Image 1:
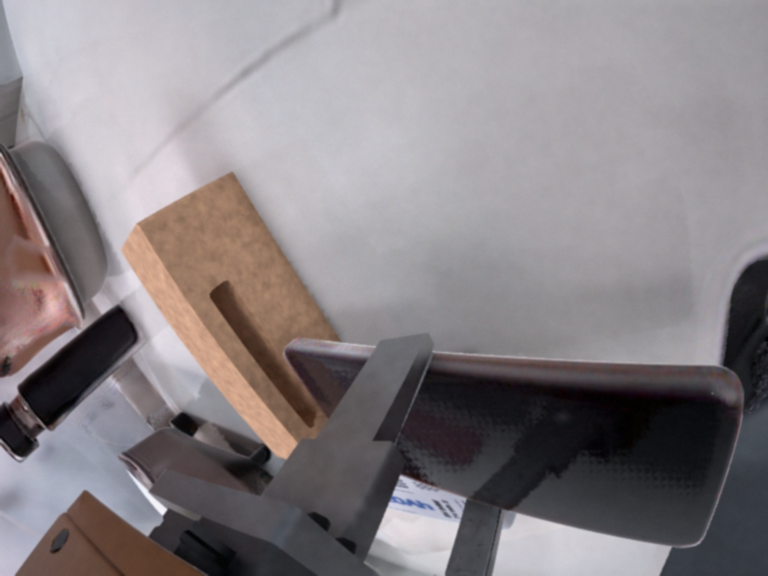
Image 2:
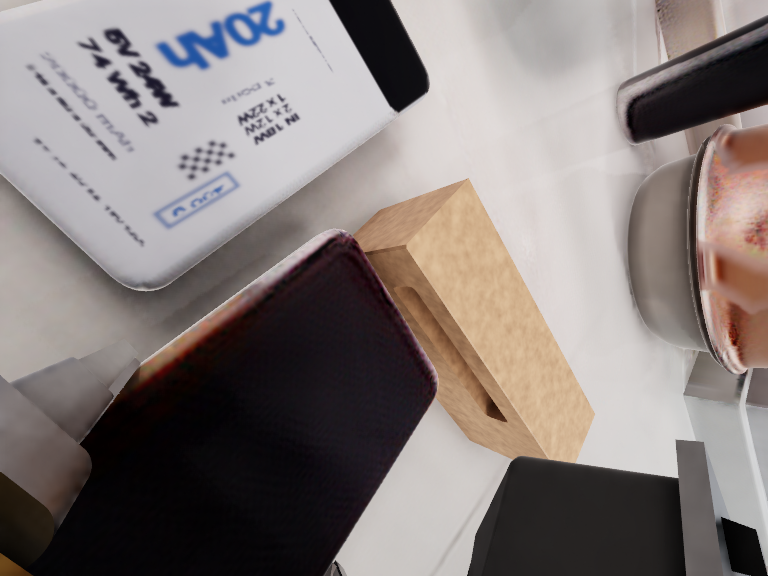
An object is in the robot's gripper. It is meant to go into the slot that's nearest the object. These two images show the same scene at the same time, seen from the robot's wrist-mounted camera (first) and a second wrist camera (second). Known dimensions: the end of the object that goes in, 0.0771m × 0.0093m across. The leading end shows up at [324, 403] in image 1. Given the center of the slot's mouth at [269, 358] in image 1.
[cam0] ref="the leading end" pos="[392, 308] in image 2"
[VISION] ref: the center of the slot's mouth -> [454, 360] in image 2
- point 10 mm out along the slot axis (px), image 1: [280, 357]
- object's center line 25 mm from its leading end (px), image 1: [358, 413]
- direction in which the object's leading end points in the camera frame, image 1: [-0.69, 0.04, 0.72]
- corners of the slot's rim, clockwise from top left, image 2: [391, 286], [412, 286], [509, 424], [485, 415]
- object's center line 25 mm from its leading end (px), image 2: [351, 354]
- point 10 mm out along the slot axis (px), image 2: [441, 379]
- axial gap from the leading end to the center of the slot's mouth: 5 mm
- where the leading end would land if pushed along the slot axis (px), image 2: [400, 299]
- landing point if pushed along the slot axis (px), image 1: [318, 403]
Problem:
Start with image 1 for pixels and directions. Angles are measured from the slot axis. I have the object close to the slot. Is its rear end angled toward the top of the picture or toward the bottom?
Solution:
Bottom
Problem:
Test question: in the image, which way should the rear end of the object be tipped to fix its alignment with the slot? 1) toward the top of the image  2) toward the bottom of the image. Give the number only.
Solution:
1
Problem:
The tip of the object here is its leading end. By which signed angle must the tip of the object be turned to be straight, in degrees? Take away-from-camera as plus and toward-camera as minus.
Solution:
-3°
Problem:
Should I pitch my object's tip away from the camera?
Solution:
No.
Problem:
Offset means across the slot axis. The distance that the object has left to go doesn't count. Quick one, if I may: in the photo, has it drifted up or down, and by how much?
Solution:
Down, 22 mm
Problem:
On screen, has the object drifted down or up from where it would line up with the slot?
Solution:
Down
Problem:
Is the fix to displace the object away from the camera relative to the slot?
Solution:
No
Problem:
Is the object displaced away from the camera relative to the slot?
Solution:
Yes
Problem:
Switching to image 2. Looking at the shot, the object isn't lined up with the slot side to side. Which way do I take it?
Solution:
Right
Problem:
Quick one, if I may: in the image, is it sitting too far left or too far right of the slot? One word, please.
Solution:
left
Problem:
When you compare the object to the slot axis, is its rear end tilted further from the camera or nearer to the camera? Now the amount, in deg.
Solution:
10° nearer
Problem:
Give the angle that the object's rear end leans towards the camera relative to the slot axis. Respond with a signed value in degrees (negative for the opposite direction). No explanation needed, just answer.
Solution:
10
